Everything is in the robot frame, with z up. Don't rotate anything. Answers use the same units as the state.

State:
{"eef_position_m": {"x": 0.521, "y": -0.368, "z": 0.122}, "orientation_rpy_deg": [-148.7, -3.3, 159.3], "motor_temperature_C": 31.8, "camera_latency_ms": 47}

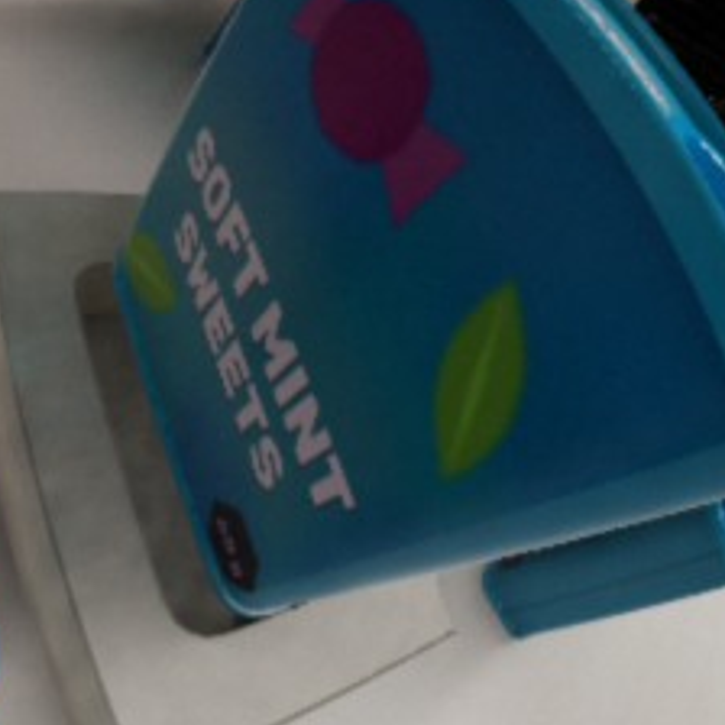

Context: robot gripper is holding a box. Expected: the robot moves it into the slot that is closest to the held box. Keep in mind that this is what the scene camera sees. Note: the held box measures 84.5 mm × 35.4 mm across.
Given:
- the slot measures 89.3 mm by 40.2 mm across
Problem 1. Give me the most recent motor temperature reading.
31.8 C
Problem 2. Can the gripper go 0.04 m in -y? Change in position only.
{"x": 0.000, "y": -0.040, "z": 0.000}
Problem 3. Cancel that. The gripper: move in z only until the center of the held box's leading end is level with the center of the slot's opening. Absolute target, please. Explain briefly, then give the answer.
Now at {"x": 0.521, "y": -0.368, "z": 0.122}
Move by {"x": 0.000, "y": 0.000, "z": -0.009}
x: 0.521 + 0.000 = 0.521
y: -0.368 + 0.000 = -0.368
z: 0.122 - 0.009 = 0.113
=> {"x": 0.521, "y": -0.368, "z": 0.113}
